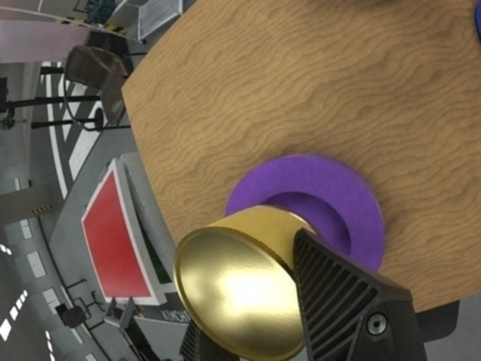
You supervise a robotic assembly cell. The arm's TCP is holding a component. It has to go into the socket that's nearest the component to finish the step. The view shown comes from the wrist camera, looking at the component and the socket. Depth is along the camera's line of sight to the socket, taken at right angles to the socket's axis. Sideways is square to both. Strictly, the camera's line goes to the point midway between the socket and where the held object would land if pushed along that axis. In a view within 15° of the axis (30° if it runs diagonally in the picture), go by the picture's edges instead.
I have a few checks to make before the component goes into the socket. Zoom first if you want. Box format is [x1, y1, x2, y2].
[200, 100, 420, 320]
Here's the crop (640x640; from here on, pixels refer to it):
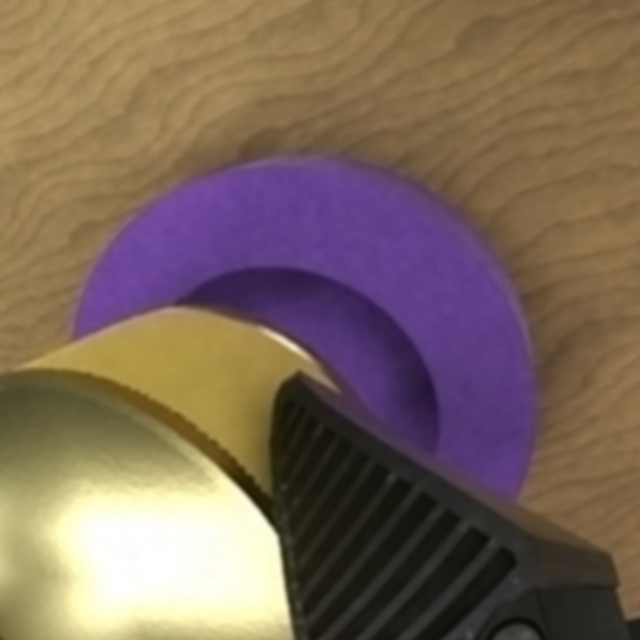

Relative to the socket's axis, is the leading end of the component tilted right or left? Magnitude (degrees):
4.1° right

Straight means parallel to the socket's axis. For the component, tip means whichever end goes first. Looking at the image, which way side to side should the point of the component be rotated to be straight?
Left

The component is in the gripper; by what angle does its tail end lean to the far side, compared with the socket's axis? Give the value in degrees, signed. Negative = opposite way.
-0.5

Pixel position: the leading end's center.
(209, 486)

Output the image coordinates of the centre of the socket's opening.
(278, 423)

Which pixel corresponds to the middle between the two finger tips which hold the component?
(144, 459)

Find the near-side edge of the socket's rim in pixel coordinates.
(367, 297)

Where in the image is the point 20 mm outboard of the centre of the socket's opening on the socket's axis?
(248, 464)

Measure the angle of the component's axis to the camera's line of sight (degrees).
40.5

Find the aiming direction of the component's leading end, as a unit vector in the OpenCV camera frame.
[0.57, -0.15, 0.81]

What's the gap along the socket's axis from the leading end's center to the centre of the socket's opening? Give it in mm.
34 mm

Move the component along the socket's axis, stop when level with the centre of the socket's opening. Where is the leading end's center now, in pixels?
(267, 412)
